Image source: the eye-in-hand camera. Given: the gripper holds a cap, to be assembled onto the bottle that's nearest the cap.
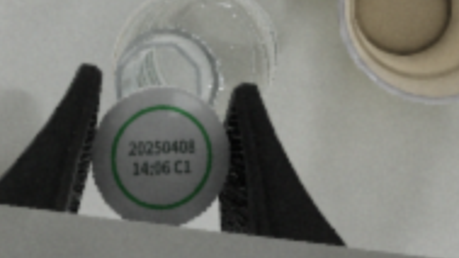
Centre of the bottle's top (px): (158, 85)
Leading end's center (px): (158, 151)
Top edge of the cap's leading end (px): (158, 84)
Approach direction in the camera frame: [0.09, 0.05, 0.99]
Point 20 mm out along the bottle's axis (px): (143, 94)
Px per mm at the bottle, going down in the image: 3.6
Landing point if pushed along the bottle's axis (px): (178, 129)
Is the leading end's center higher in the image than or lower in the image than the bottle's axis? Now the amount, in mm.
Lower, 12 mm
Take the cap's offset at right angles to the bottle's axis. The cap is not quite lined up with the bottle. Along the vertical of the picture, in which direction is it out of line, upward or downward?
Downward
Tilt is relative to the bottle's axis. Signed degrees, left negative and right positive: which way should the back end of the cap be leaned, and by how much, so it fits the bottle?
-13°
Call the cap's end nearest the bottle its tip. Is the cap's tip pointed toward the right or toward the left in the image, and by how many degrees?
Toward the left, 13°
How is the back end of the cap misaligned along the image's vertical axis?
Tilted up
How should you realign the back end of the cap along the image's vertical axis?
Tilt it down
